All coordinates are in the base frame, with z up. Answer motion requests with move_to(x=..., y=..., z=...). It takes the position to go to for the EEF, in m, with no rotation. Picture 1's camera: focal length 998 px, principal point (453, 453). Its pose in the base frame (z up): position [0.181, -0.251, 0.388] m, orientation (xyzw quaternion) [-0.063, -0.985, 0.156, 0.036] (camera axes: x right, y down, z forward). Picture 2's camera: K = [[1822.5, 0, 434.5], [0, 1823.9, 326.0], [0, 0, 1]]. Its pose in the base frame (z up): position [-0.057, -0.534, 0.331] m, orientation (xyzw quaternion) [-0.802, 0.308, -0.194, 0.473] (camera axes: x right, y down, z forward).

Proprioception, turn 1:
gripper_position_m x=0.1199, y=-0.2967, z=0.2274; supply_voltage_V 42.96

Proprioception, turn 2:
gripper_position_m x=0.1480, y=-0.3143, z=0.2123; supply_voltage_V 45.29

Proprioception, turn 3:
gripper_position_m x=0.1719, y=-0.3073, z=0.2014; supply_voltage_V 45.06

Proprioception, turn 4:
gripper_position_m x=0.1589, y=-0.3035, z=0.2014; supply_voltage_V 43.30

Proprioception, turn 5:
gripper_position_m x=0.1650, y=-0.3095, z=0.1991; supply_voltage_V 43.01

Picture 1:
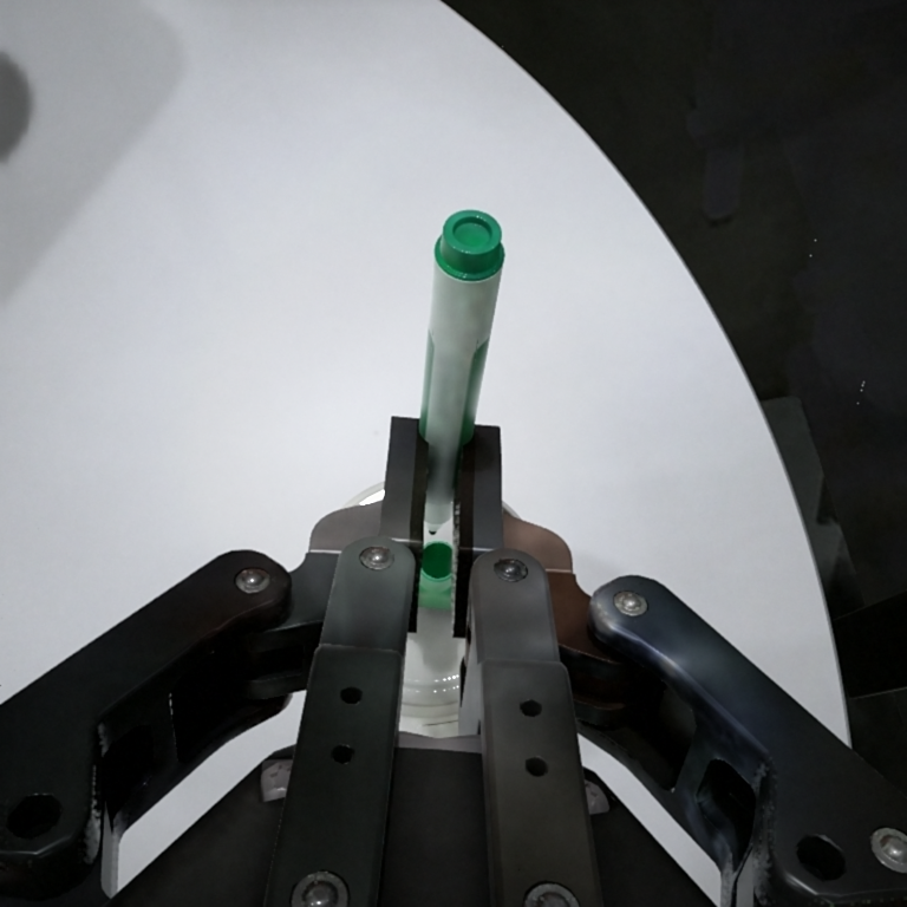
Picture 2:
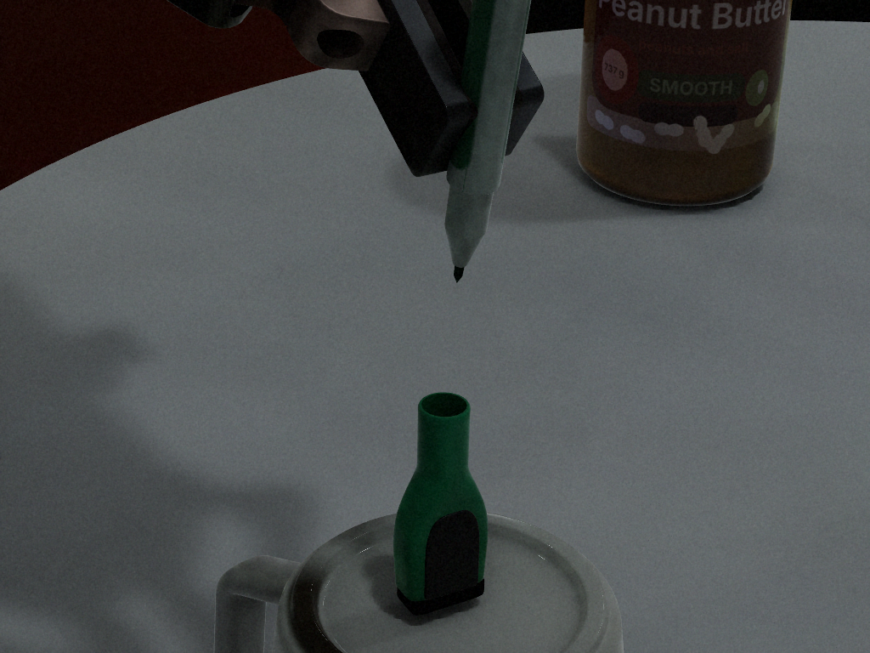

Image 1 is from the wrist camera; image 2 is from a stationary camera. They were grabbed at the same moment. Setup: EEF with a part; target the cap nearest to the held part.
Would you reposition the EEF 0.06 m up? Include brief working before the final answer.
Now at x=0.1650, y=-0.3095, z=0.1991
Move by x=0.0000, y=0.0000, z=0.0600
x: 0.1650 + 0.0000 = 0.1650
y: -0.3095 + 0.0000 = -0.3095
z: 0.1991 + 0.0600 = 0.2591
Answer: move_to(x=0.1650, y=-0.3095, z=0.2591)
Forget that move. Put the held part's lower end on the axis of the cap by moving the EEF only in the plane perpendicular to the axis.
move_to(x=0.1627, y=-0.3092, z=0.1991)
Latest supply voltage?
43.01 V
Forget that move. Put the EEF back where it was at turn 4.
move_to(x=0.1589, y=-0.3035, z=0.2014)
